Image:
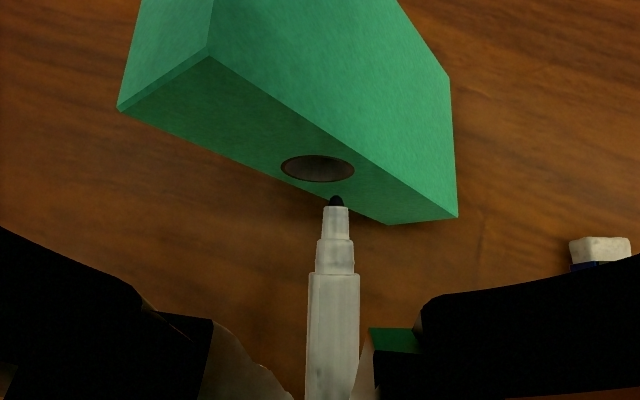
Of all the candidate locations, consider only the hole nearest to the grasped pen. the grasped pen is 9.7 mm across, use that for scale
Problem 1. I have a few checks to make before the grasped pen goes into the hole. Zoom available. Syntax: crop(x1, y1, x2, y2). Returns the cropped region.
crop(190, 130, 460, 400)
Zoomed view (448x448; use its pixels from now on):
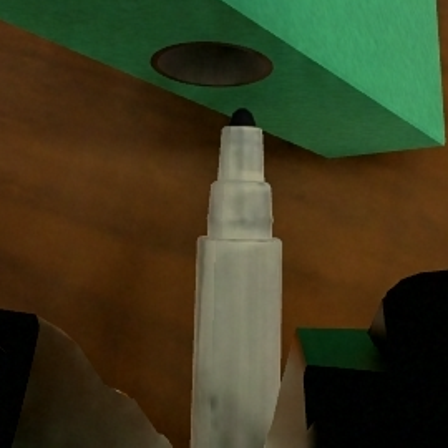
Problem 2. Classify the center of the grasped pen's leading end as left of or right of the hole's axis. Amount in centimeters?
0.38 cm right
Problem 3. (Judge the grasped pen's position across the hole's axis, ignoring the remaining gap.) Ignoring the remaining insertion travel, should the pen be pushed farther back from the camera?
No.
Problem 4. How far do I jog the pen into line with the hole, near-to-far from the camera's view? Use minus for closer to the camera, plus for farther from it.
-3.3 mm
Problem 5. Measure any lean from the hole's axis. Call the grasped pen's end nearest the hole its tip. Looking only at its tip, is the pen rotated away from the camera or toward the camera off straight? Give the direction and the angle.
Toward the camera, 8°
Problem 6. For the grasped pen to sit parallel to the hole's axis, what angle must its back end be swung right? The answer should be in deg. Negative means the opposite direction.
-1
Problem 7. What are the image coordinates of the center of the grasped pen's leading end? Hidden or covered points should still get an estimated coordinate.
x=242, y=108
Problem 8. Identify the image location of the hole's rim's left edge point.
x=157, y=64
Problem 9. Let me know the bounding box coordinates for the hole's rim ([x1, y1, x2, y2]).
[157, 44, 265, 84]
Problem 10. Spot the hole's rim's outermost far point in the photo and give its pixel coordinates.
x=212, y=84
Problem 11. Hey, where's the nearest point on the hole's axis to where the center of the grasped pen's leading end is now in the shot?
x=210, y=98
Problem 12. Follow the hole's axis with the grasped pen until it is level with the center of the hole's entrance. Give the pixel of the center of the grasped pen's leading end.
x=243, y=77
